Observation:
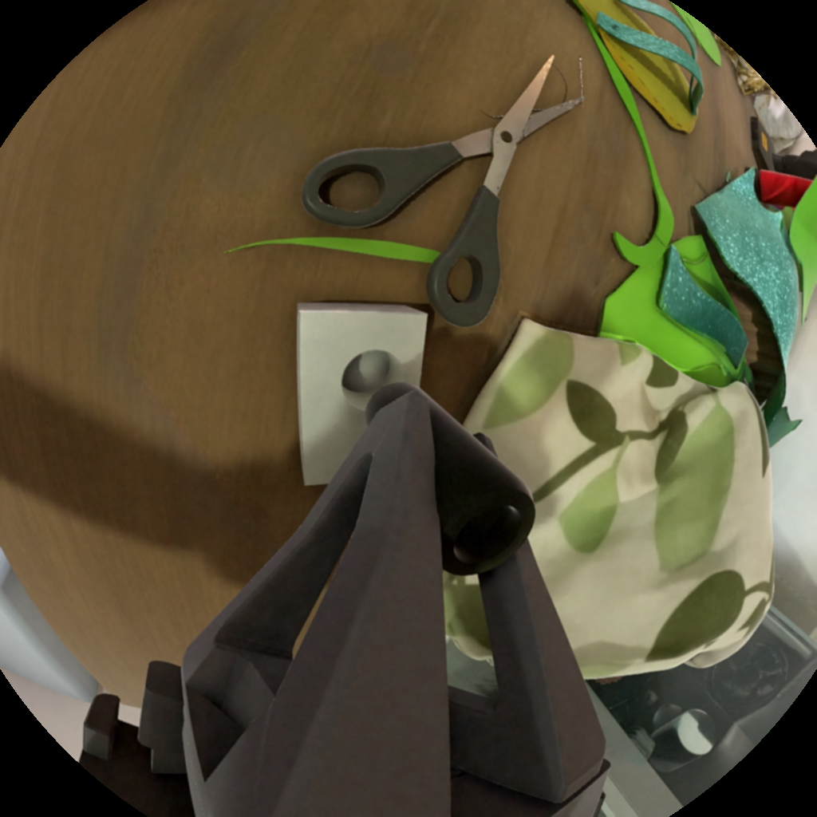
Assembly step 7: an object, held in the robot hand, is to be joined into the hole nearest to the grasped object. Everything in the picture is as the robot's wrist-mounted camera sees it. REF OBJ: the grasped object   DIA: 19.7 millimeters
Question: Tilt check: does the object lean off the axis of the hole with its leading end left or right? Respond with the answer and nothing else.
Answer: Right
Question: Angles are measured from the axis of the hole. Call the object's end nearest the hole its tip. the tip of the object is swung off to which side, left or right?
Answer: right
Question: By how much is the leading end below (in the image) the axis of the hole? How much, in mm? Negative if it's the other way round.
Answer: 4.3
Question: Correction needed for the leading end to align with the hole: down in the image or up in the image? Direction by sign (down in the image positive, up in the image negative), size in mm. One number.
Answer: -4.3
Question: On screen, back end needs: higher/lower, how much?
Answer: Lower, 4°
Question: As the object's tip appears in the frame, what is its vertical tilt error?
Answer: Tip tilted down
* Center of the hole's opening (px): (373, 381)
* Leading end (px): (396, 412)
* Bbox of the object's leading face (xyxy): [364, 381, 427, 442]
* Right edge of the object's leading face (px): (427, 408)
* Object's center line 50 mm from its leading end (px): (476, 520)
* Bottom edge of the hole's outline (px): (375, 411)
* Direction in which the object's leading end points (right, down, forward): [-0.30, -0.34, 0.89]
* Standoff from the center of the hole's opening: 16.3 mm
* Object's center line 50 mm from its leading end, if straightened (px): (483, 531)
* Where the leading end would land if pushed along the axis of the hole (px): (381, 392)
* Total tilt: 4°
